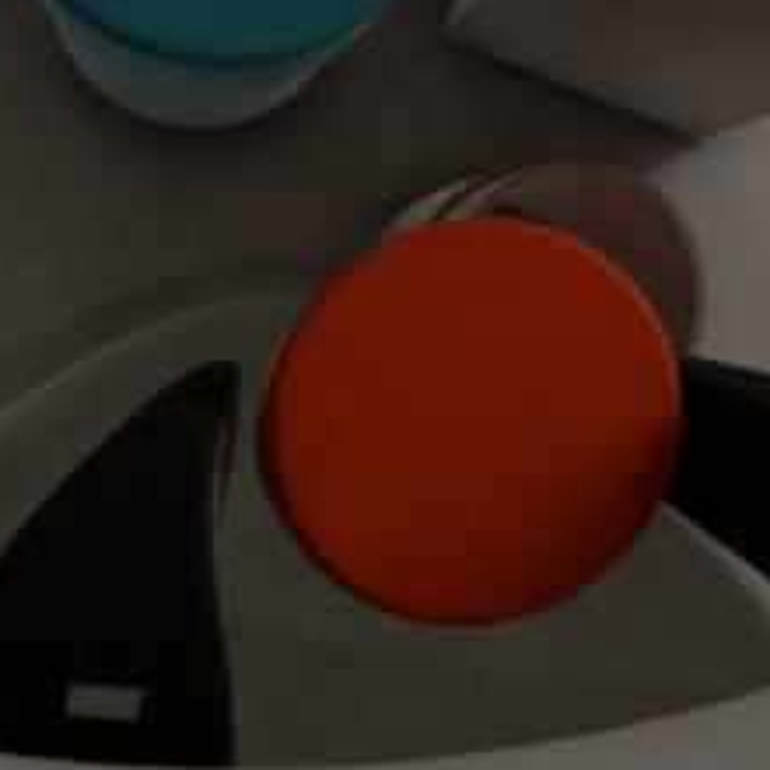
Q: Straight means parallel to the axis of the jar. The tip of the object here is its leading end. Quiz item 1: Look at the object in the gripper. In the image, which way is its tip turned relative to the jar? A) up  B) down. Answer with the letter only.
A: B
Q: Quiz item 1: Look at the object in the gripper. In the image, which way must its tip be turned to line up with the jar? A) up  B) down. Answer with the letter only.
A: A
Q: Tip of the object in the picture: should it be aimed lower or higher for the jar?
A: higher
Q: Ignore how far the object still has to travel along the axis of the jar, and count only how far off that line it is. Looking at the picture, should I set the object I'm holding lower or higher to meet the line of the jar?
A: higher
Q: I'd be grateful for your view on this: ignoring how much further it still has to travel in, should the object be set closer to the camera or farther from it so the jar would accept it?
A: farther
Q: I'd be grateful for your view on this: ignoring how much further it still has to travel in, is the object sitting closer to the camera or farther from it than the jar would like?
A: closer
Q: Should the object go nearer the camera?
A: No
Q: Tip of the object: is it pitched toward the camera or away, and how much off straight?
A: Away, 5°
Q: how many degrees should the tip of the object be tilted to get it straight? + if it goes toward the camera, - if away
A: +5°
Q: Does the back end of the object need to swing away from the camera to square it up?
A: Yes
